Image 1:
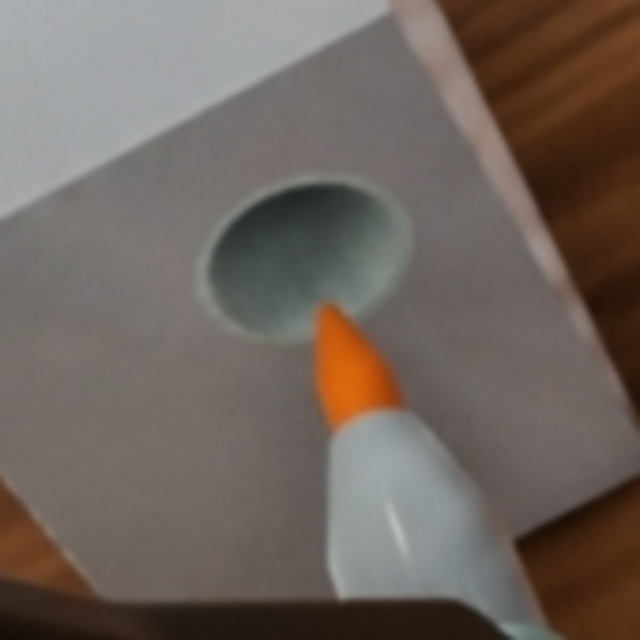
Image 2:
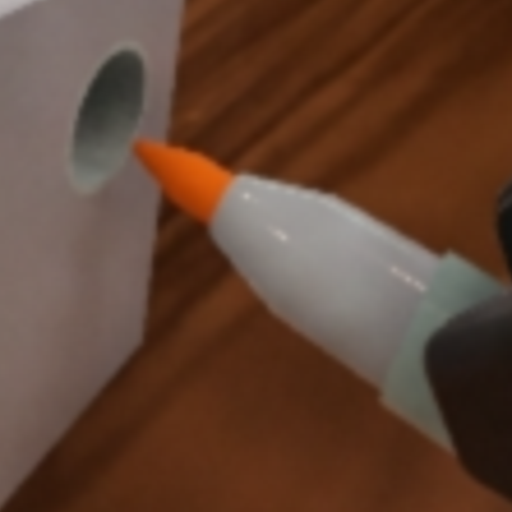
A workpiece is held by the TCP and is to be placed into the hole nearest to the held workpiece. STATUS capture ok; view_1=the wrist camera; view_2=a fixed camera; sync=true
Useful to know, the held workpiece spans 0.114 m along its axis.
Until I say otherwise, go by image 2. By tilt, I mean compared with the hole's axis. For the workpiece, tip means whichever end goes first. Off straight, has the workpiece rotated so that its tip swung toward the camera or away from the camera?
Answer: Toward the camera

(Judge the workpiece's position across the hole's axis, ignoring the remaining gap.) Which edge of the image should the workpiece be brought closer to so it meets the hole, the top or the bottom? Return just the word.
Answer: top

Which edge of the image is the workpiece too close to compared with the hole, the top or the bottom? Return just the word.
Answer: bottom

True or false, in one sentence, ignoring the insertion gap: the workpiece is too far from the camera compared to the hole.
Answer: True, it is too far from the camera.

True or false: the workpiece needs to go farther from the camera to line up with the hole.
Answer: False

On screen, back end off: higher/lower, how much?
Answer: Lower, 11.6°

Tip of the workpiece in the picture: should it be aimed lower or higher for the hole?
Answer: lower
